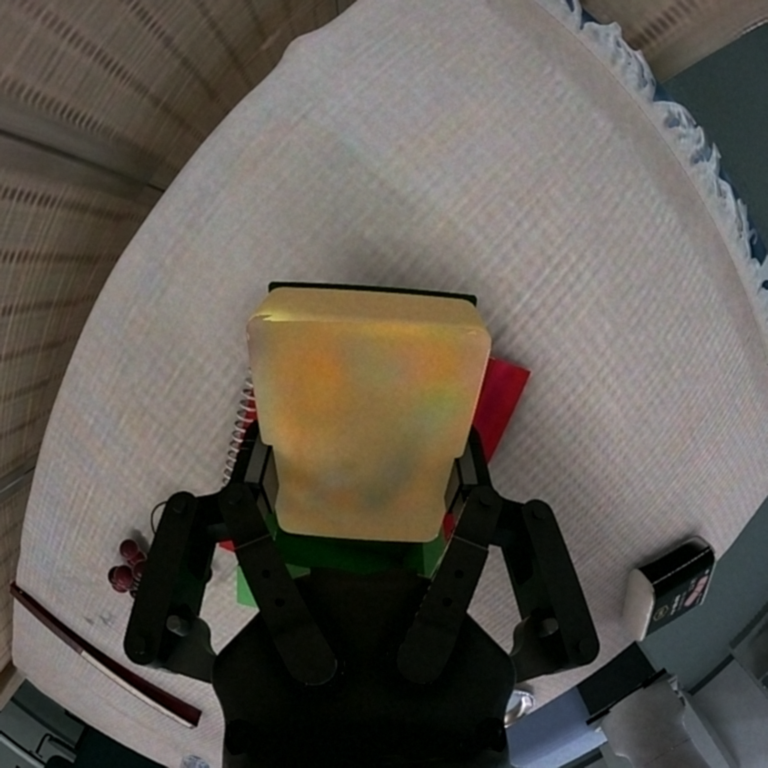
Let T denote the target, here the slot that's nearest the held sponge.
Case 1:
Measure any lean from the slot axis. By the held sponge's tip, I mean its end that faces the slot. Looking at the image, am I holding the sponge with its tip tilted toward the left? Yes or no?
No
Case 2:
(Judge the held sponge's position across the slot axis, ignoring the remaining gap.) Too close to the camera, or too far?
Too far.
